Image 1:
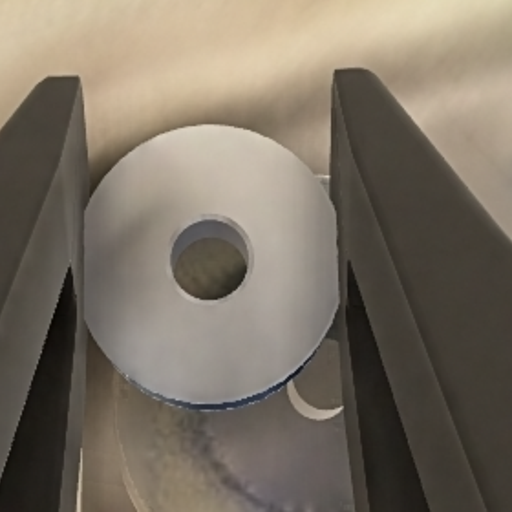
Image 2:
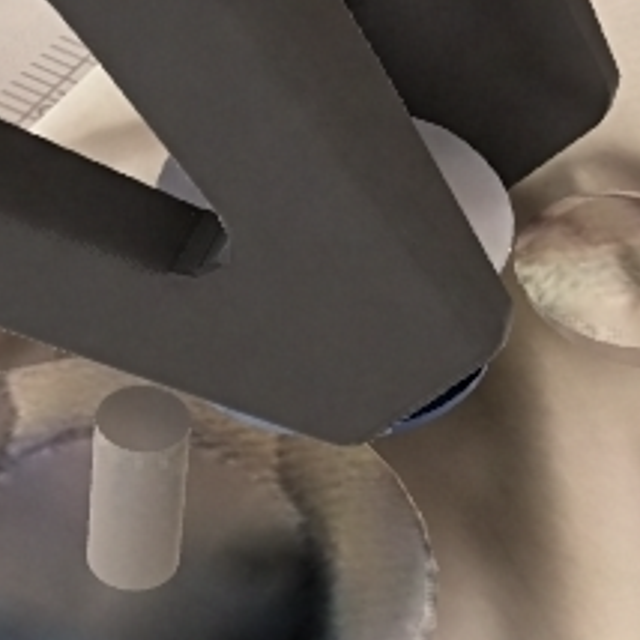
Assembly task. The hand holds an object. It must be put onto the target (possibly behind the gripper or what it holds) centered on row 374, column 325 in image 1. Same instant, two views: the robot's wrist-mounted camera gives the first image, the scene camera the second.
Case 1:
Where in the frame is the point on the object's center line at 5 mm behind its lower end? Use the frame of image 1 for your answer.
(210, 266)
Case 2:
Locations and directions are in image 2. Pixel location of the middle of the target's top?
(143, 418)
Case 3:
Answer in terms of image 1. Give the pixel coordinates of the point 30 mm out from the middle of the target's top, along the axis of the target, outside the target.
(350, 332)
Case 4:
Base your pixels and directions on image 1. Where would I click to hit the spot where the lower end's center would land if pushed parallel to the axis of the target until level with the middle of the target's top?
(211, 281)
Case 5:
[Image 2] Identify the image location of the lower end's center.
(323, 316)
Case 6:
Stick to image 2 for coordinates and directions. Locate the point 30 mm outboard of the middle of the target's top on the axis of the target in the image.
(171, 16)
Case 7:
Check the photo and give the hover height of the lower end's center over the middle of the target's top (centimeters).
0.34
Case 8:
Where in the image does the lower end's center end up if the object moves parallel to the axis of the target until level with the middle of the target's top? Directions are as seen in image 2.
(318, 356)
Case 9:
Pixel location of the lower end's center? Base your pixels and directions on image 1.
(210, 275)
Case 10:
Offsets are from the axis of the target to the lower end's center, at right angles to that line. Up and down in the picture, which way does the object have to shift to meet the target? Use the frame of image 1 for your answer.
Down
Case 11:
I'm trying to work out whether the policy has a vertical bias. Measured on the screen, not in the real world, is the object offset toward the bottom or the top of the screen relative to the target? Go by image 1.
Top
